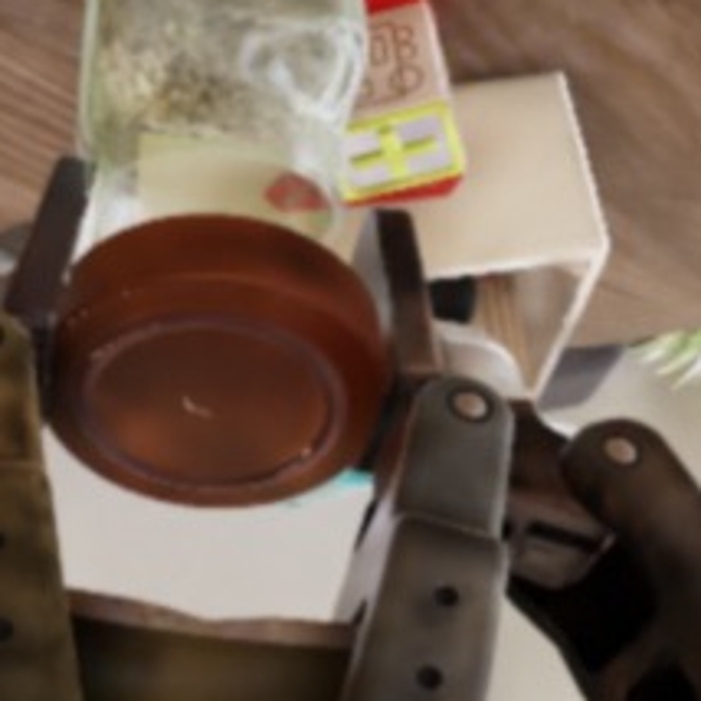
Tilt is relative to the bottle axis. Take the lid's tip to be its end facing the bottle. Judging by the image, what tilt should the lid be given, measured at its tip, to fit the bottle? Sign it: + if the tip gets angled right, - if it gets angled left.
-3°

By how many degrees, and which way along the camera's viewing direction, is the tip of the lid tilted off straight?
24° away from the camera
